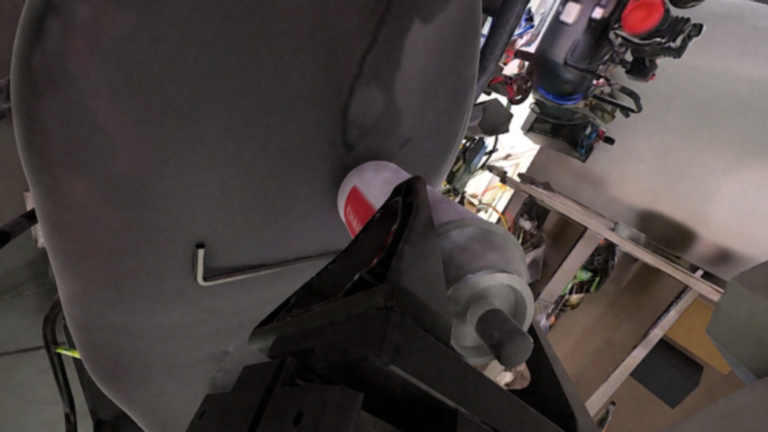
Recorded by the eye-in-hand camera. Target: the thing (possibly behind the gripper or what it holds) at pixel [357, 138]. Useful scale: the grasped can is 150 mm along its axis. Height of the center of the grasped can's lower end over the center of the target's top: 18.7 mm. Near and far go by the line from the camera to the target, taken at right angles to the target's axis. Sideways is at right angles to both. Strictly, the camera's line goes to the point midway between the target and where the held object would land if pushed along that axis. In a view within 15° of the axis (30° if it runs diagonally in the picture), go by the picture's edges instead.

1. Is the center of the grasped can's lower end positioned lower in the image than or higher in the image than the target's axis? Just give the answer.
Lower
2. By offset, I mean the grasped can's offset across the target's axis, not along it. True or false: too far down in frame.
True
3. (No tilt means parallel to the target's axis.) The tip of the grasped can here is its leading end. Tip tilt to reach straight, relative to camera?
27.5° toward the camera.
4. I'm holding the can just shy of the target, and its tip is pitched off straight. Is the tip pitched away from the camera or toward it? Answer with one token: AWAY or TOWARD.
AWAY
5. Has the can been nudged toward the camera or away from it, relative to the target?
Away from it
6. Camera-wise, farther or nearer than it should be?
Farther
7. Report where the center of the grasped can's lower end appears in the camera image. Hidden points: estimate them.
[376, 199]
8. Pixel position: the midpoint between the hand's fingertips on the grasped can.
[451, 223]
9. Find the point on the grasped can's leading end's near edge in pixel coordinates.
[345, 176]
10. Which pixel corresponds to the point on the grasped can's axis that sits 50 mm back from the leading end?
[399, 224]
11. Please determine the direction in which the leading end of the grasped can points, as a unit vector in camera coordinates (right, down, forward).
[-0.27, -0.31, 0.91]
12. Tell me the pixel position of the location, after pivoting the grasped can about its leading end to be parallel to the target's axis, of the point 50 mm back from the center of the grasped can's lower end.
[425, 242]
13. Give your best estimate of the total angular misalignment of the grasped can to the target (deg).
27.5 degrees
